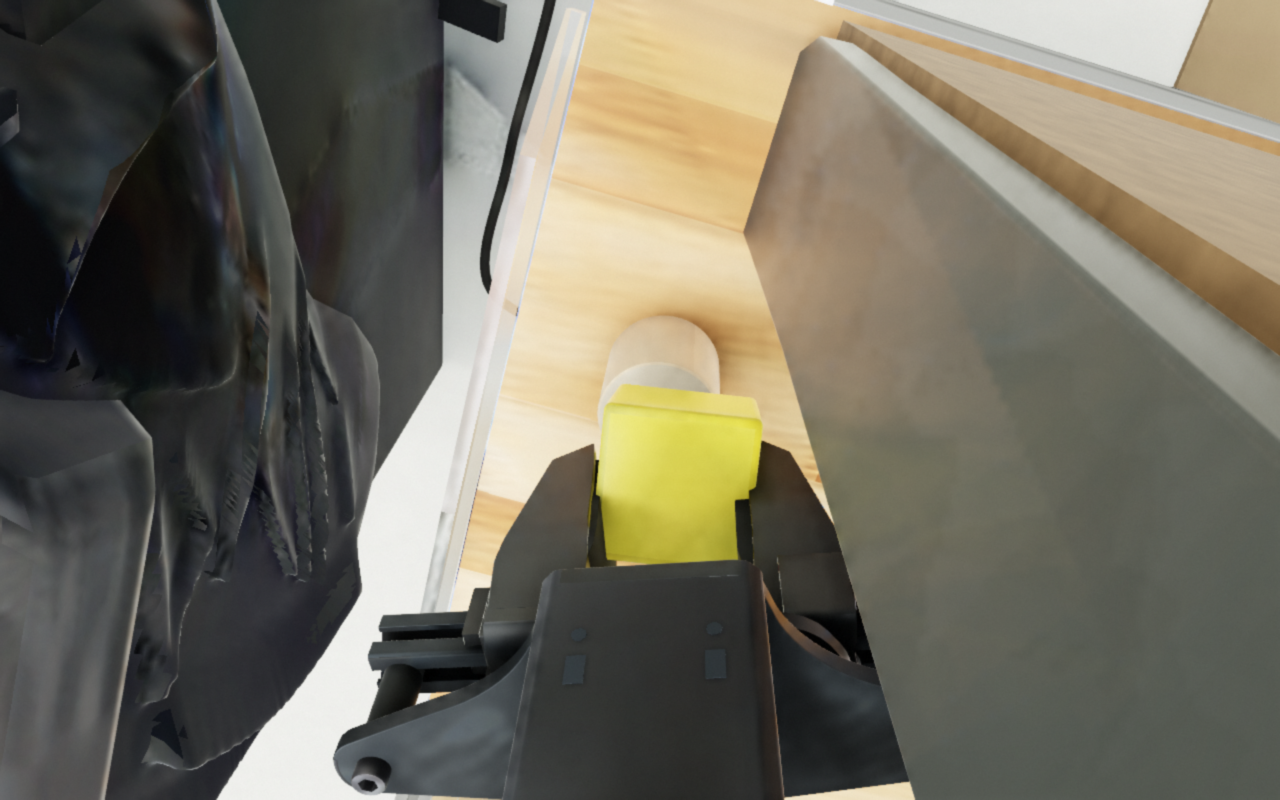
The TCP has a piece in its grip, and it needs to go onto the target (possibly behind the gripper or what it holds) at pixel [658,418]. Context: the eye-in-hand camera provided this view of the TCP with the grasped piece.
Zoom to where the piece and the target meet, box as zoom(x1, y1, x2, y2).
zoom(470, 270, 840, 640)
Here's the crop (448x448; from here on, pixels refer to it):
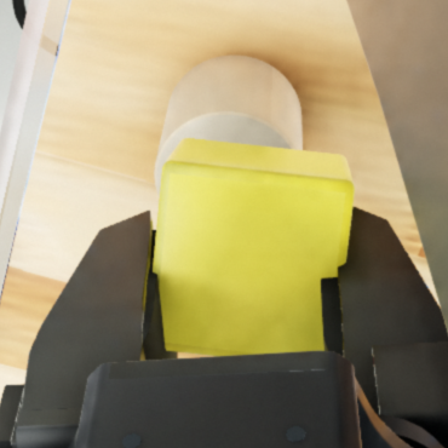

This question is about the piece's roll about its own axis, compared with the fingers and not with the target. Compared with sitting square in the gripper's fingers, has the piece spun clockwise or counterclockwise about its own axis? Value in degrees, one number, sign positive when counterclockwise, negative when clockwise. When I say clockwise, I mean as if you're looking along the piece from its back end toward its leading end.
-10

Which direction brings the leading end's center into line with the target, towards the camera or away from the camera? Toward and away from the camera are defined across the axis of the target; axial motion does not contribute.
Away

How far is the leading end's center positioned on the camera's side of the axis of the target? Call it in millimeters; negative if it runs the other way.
1.7

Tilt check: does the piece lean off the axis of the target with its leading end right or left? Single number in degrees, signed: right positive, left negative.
2

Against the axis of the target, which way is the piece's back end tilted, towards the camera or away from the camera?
Towards

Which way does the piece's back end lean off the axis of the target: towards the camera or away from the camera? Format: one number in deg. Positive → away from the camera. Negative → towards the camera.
-18

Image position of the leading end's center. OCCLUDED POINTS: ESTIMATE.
(254, 228)

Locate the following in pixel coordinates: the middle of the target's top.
(228, 180)

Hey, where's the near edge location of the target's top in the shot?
(233, 111)

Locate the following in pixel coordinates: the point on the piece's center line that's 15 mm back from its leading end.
(251, 248)

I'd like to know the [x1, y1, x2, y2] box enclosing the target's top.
[153, 112, 303, 244]

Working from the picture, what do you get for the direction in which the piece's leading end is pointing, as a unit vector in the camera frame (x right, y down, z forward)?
[0.08, -0.15, 0.98]

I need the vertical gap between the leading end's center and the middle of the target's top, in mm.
20.3

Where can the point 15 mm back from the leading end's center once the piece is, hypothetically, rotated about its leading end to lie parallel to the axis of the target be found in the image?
(252, 274)

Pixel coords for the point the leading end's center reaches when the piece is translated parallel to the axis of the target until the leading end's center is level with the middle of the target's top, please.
(257, 174)

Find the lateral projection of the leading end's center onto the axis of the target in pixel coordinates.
(222, 234)
